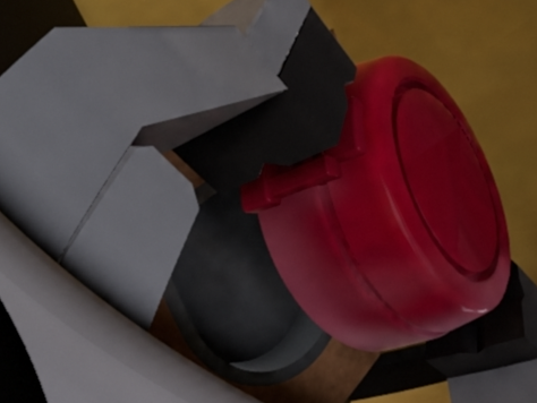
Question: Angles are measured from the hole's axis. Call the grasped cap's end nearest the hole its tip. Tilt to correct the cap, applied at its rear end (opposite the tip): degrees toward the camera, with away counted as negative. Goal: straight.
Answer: 6°

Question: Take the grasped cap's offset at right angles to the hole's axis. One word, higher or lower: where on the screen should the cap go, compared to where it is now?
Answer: lower

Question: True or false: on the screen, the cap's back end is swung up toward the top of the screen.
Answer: True

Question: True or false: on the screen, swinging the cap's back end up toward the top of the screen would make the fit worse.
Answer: True

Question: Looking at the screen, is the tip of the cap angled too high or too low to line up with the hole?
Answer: Too low

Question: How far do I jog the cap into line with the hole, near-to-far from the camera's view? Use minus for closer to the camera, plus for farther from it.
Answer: +14.3 mm

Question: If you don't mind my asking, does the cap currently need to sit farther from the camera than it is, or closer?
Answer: farther
